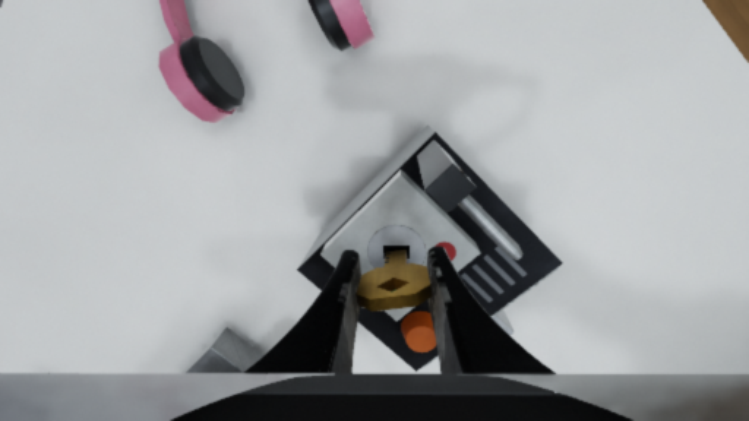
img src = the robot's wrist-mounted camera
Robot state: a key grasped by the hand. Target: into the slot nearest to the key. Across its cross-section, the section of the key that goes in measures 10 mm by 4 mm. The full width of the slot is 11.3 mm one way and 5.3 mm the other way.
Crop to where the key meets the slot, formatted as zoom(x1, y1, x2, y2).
zoom(300, 180, 450, 330)
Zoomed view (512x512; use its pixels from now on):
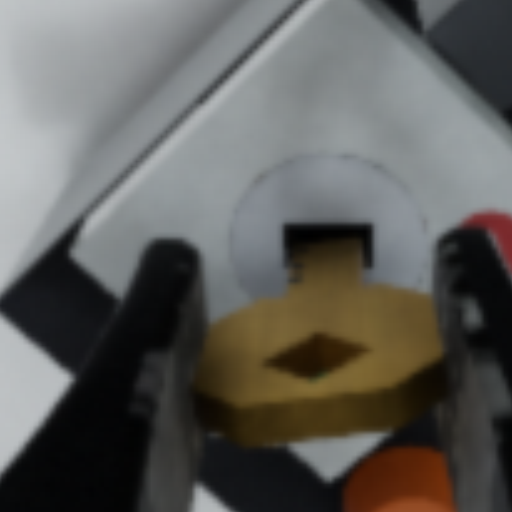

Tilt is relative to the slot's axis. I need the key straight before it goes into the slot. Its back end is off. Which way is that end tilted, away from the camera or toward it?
Toward the camera.

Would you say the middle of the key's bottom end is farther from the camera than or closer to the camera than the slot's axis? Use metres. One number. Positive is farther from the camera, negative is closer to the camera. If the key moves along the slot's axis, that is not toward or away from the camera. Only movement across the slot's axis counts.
0.000

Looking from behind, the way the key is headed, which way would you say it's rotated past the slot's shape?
Counterclockwise.
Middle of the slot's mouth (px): (328, 246)
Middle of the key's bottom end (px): (328, 247)
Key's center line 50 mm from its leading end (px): (317, 401)
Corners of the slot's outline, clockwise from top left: (287, 228), (368, 228), (368, 264), (289, 264)
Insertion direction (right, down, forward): [0.08, -0.31, 0.95]
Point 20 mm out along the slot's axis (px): (325, 311)
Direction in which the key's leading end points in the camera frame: [0.09, -0.21, 0.97]
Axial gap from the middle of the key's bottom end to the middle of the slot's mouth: 0.000 m
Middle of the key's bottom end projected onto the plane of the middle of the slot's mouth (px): (328, 246)
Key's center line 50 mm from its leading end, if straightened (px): (320, 447)
